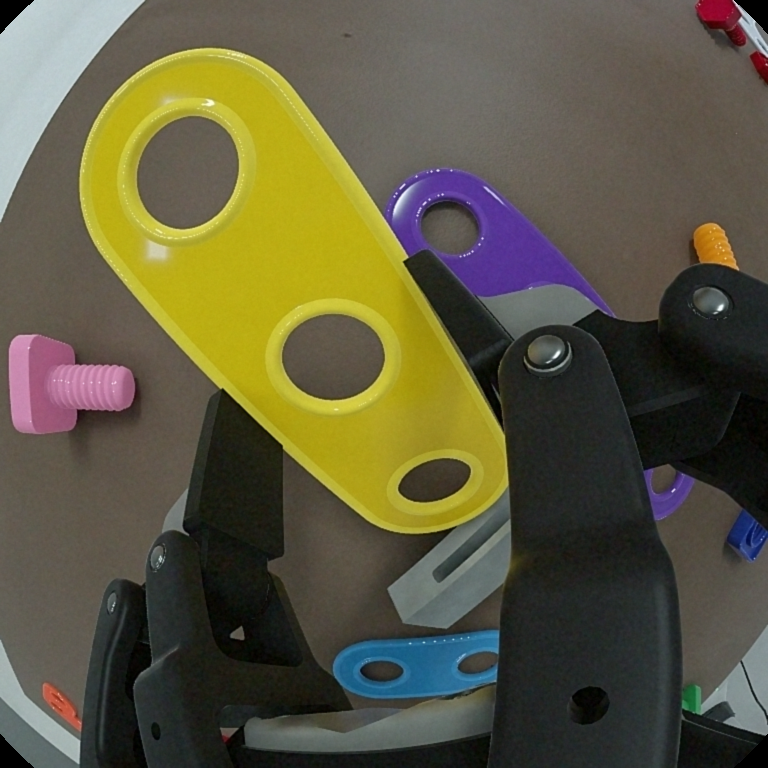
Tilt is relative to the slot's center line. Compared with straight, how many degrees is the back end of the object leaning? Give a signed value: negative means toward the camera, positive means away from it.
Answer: -4°
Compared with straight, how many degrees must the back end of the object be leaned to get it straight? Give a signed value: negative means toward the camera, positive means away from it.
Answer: +4°
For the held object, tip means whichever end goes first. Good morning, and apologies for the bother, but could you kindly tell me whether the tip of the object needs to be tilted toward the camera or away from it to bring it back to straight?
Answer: Toward
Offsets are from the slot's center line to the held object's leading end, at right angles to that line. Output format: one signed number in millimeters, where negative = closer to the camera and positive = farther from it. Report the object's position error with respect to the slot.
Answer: 8.9
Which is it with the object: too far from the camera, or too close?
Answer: Too far from the camera, 8.9 mm.
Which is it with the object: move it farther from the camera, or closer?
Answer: Move it closer to the camera, 8.9 mm.
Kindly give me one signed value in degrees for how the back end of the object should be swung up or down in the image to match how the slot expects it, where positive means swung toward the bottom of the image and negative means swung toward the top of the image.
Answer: +10°
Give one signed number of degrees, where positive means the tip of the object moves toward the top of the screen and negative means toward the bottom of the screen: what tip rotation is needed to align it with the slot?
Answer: 10
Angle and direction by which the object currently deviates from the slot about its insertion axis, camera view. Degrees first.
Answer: 15° clockwise
